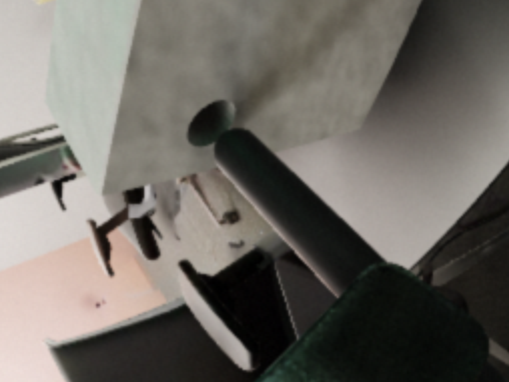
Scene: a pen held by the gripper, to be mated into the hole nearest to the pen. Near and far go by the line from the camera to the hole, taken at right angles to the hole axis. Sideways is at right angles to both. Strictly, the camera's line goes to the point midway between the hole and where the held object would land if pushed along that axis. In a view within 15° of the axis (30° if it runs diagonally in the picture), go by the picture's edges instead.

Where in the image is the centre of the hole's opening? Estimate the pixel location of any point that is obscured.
x=211, y=124

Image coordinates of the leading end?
x=228, y=142

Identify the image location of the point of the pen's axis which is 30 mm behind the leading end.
x=332, y=249

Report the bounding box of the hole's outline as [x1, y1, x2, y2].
[187, 99, 235, 146]

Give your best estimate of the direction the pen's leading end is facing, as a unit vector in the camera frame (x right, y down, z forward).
[-0.50, -0.50, 0.71]

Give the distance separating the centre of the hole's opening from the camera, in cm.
8.7 cm

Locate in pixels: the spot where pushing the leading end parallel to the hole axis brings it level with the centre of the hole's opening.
x=221, y=134

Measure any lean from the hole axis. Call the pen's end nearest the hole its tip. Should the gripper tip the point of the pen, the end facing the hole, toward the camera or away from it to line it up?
Toward the camera

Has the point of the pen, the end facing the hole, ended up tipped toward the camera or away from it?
Away from it

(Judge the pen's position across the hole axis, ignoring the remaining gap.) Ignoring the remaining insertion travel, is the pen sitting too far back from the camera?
Yes.

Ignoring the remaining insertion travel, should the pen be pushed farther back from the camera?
No.

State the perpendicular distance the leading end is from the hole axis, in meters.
0.0048 m

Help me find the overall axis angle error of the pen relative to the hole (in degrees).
4°
